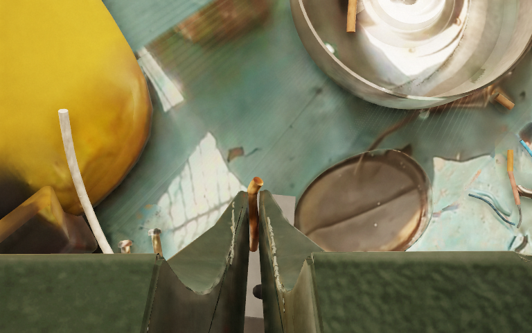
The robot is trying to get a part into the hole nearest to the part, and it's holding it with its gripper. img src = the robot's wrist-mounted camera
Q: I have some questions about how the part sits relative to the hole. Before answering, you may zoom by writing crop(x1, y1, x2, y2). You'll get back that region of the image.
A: crop(170, 160, 330, 320)
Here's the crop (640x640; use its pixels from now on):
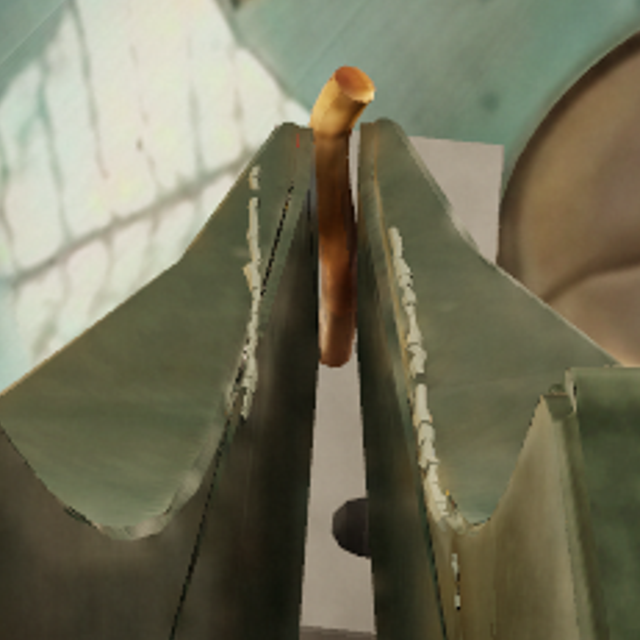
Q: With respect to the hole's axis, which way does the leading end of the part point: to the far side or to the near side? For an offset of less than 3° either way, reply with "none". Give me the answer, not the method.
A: none
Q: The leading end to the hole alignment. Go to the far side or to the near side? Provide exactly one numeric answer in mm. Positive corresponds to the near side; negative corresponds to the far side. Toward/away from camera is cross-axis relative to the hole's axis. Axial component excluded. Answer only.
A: 2.6
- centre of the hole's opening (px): [369, 527]
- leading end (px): [333, 354]
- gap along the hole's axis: 23.1 mm
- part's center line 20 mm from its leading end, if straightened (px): [338, 201]
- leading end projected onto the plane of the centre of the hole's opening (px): [328, 502]
